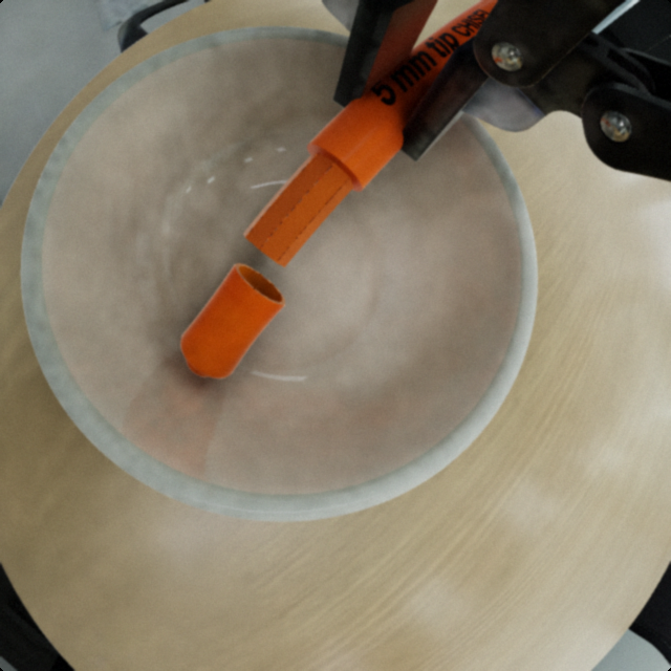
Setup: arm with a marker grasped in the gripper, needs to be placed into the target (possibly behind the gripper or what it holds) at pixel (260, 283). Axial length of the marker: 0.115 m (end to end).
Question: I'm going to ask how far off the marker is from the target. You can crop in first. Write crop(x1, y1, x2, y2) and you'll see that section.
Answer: crop(120, 120, 370, 370)
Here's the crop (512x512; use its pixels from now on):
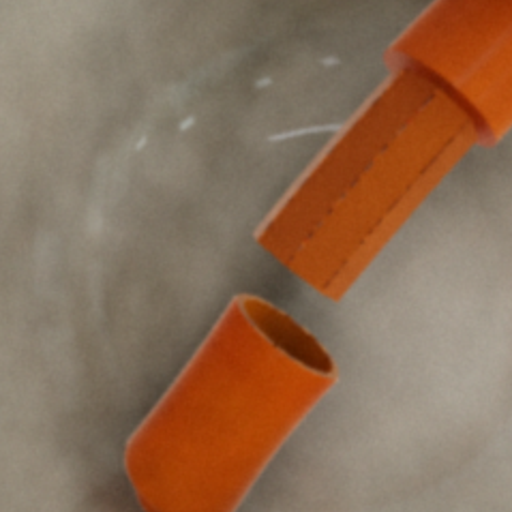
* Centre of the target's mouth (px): (288, 335)
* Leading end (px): (294, 267)
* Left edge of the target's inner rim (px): (244, 299)
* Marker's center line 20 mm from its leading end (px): (401, 141)
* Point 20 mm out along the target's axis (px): (387, 217)
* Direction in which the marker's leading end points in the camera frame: [-0.64, 0.75, 0.14]
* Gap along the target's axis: 8.4 mm
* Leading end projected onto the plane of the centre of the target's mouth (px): (252, 320)
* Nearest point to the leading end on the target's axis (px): (328, 286)
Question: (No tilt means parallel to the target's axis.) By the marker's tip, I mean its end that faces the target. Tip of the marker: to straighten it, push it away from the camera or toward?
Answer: Away
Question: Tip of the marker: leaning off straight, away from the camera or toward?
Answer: Toward
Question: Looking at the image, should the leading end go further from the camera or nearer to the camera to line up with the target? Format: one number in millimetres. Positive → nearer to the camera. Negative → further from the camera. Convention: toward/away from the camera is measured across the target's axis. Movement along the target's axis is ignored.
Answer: -5.3
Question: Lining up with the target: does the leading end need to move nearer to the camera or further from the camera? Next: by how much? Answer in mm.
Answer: 5.3 mm further
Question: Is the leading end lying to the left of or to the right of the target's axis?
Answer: Left
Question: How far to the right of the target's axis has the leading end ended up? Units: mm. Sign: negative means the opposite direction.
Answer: -4.8
